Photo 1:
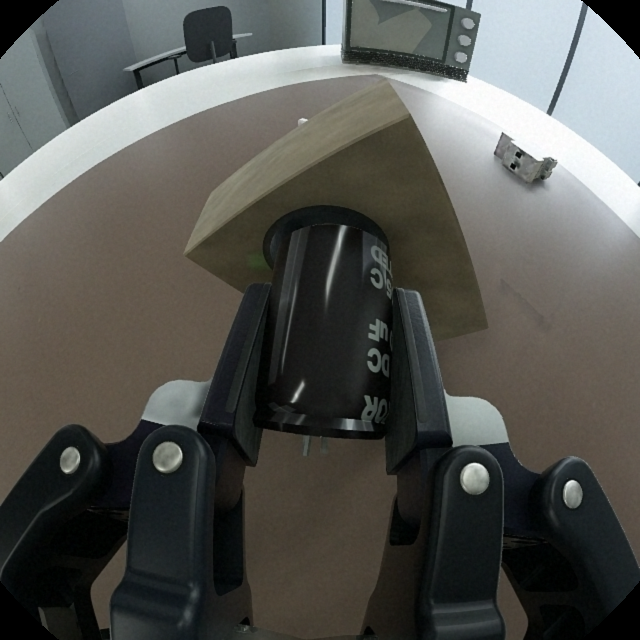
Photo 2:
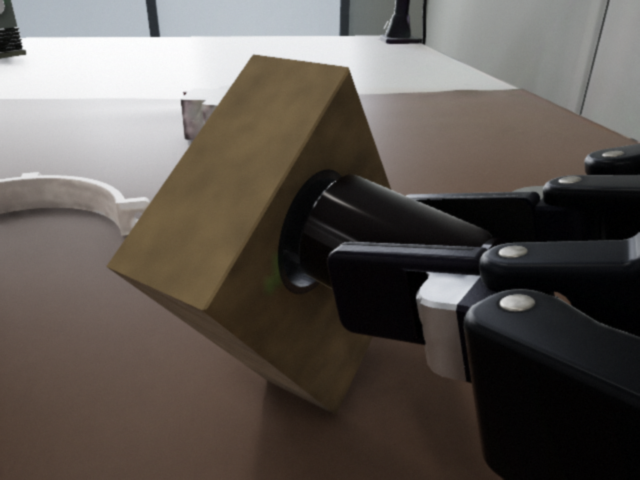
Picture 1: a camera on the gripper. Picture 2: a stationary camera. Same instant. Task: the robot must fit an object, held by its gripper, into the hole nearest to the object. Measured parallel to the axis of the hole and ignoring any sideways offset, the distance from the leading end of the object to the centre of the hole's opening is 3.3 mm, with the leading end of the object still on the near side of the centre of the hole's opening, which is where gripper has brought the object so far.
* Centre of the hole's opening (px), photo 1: x=325, y=255
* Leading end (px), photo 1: x=334, y=258
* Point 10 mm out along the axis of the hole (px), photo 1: x=324, y=284
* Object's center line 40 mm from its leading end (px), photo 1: x=318, y=416
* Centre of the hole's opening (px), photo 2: x=316, y=232
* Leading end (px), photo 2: x=331, y=225
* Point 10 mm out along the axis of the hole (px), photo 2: x=348, y=242
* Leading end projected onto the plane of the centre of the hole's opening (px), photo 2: x=321, y=222
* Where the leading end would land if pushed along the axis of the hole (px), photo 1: x=334, y=249

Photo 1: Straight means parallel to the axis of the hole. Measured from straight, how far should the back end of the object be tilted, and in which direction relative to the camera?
7°, toward the camera

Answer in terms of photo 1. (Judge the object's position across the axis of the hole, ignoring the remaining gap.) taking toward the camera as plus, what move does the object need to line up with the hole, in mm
-2 mm

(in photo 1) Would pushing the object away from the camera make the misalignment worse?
No

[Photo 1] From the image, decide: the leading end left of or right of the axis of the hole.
Right

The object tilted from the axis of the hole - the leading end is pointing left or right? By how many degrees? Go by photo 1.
Right, 4 degrees
